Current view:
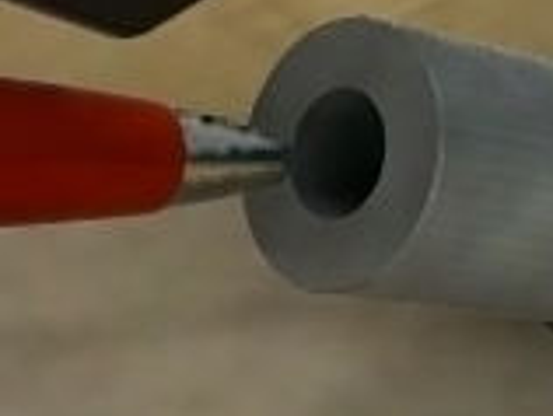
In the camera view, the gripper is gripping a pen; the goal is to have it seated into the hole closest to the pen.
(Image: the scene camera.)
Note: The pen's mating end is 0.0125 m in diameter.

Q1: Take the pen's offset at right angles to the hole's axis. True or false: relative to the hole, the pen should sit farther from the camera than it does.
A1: True
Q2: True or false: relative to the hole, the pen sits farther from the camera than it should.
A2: False
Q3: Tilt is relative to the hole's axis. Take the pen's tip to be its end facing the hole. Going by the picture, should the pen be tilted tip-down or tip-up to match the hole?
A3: tip-down
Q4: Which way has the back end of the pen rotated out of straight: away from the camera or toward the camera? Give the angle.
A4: Away from the camera, 1.6°
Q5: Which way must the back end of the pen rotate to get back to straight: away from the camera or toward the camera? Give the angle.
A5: Toward the camera, 1.6°
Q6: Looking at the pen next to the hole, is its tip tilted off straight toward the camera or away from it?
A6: Its tip is tilted off toward the camera.
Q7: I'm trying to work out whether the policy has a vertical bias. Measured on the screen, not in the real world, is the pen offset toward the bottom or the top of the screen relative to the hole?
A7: Bottom
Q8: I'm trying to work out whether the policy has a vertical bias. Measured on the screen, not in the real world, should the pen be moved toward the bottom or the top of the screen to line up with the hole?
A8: Top
